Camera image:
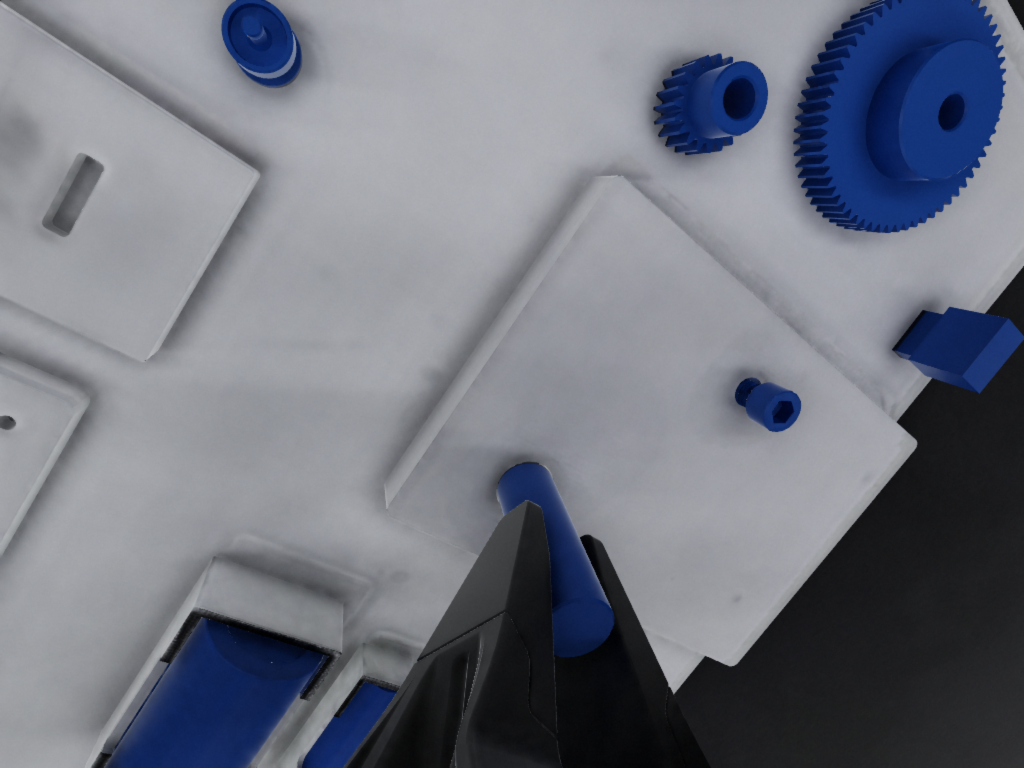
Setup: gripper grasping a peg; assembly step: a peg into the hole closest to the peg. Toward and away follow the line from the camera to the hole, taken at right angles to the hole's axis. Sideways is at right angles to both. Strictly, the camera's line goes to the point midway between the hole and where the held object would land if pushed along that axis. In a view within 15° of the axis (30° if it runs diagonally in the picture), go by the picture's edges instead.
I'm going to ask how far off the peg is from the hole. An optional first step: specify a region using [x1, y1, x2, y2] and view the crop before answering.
[430, 390, 710, 670]
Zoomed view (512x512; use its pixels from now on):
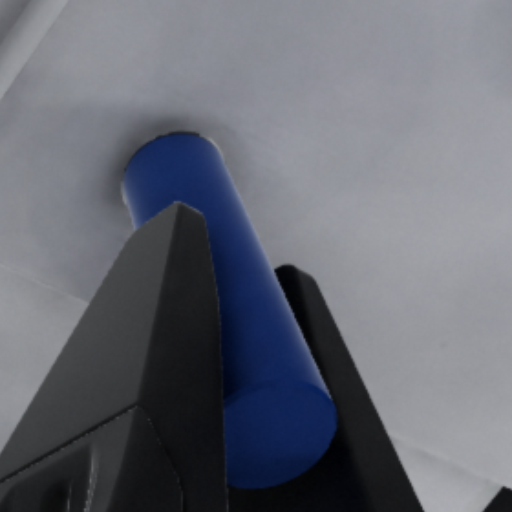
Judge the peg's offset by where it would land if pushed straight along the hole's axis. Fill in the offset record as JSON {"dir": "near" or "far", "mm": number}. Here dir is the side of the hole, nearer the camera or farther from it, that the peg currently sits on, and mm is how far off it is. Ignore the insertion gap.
{"dir": "near", "mm": 3.2}
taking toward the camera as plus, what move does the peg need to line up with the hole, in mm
-3.2 mm
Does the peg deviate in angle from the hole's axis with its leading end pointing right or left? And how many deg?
Right, 5.9°
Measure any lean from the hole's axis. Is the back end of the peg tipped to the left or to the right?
left
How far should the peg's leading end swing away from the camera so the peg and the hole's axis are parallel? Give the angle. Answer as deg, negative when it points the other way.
1.8
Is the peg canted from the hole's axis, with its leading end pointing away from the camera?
No
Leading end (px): (173, 175)
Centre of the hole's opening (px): (175, 180)
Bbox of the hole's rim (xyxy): [122, 132, 226, 227]
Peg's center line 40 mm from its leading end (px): (245, 375)
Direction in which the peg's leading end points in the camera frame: [-0.18, -0.40, 0.90]
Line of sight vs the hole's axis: 34.5°
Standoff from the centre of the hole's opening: 3.3 mm
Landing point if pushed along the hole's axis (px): (167, 164)
